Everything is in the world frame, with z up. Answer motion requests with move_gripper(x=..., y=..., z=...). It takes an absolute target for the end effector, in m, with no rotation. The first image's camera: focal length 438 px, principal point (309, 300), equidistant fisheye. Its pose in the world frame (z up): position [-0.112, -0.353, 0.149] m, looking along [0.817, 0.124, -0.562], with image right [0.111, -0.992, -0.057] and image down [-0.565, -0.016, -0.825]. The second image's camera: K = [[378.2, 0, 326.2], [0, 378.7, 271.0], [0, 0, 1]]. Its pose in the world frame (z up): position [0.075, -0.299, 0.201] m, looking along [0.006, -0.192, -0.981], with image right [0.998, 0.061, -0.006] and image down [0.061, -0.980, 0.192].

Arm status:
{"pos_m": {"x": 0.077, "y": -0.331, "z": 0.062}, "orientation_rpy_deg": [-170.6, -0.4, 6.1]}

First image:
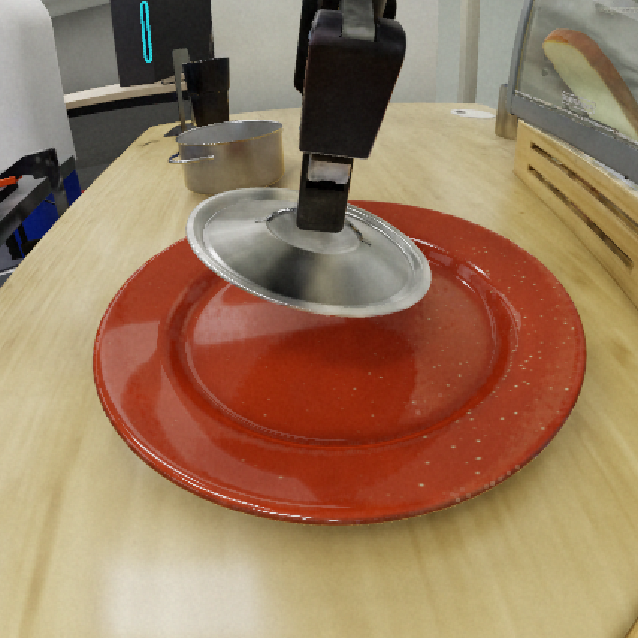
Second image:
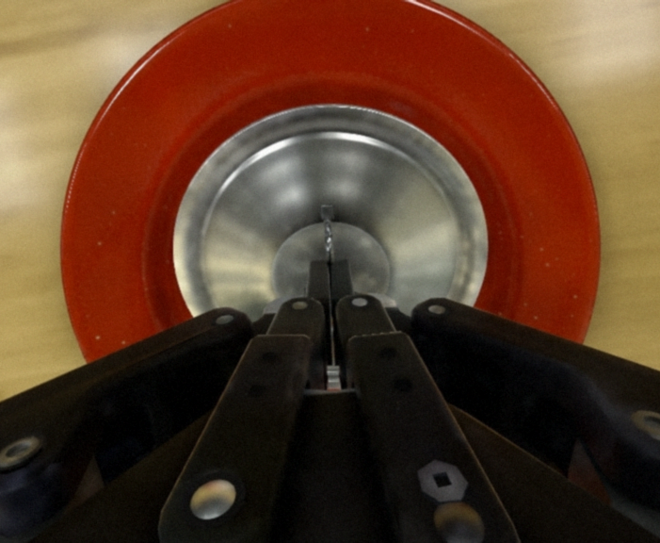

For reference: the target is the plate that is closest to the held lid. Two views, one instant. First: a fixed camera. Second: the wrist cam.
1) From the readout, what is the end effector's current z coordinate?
0.062 m

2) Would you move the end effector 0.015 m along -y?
move_gripper(x=0.077, y=-0.346, z=0.062)
